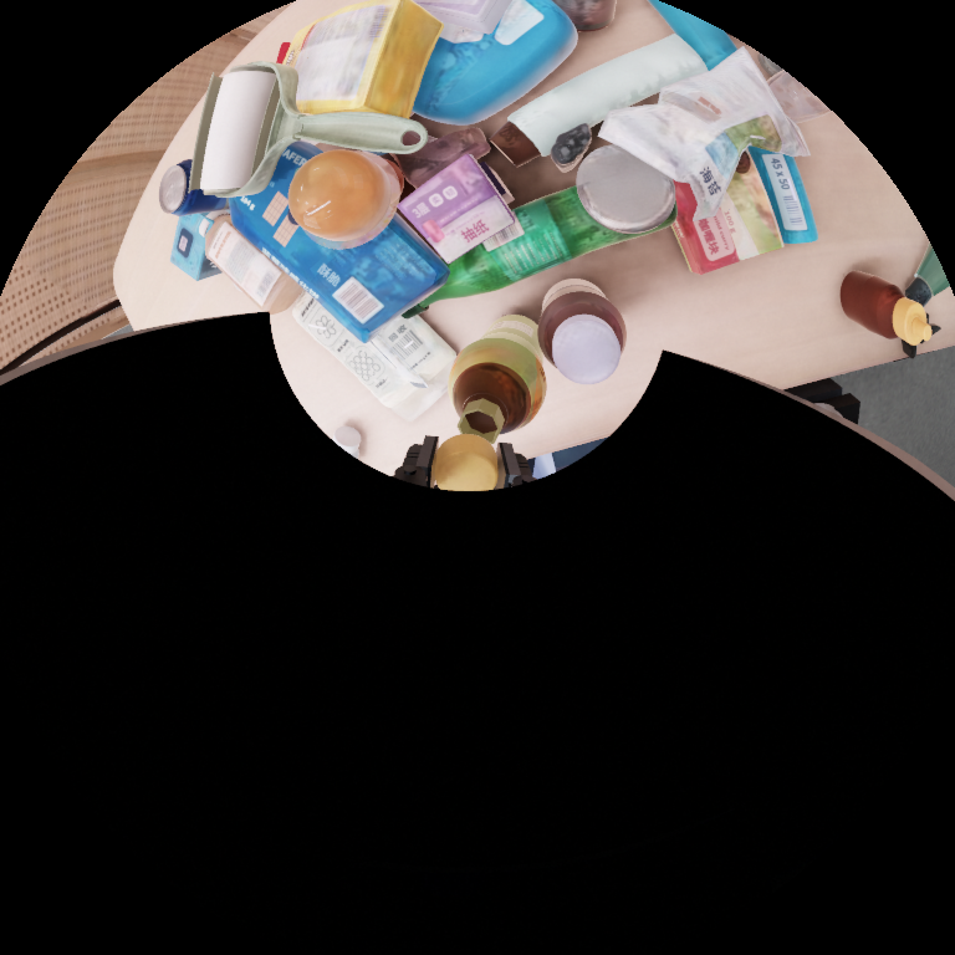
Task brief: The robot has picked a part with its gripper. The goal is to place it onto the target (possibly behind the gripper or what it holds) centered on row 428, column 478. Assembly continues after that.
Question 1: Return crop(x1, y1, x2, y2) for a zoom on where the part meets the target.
crop(390, 400, 520, 530)
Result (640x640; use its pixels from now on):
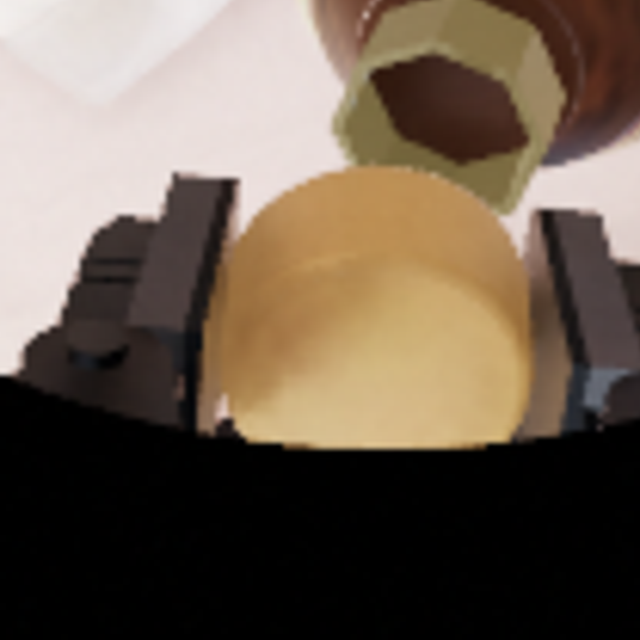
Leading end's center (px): [376, 287]
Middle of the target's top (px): [436, 138]
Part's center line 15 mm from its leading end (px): [374, 379]
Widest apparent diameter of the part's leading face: 300 px
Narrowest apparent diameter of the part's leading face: 242 px
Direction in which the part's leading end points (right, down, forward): [-0.01, -0.63, 0.78]
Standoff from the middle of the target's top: 27.8 mm
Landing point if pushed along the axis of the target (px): [435, 150]
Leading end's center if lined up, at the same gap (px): [377, 274]
